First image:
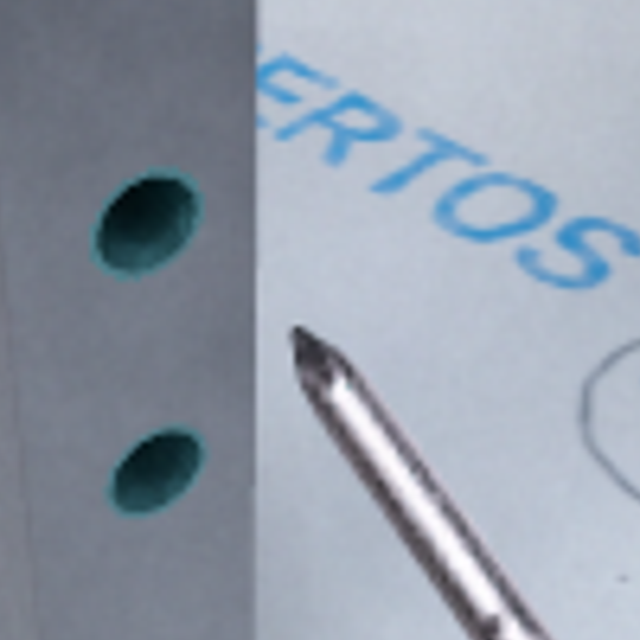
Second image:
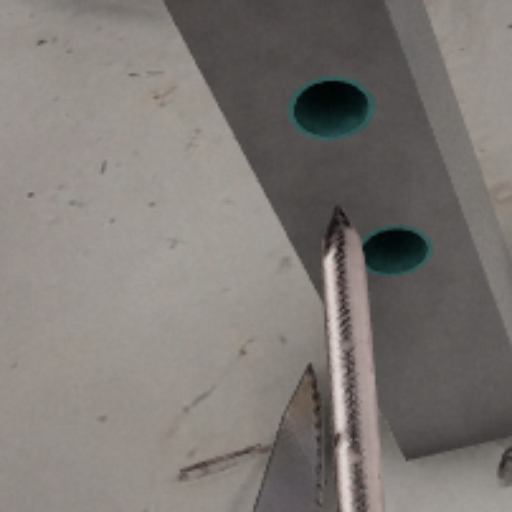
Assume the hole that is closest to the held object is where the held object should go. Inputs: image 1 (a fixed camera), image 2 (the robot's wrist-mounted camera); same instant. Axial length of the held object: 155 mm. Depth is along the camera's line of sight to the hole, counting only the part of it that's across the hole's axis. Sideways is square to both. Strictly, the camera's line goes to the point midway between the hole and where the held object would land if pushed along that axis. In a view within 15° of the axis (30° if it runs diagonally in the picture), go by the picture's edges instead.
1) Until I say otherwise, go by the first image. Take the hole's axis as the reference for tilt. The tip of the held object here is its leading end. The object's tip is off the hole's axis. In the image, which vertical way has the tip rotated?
Up

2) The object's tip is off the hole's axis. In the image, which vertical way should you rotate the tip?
Down

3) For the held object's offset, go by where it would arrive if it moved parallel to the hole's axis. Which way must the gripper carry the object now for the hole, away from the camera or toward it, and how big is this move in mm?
Away from the camera, 1.3 mm.

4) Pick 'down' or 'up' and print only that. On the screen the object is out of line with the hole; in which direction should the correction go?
down

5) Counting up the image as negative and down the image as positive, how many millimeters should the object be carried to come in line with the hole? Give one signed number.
+1.7 mm

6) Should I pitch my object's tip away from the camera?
Yes.

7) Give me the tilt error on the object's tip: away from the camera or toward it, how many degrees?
Toward the camera, 8°
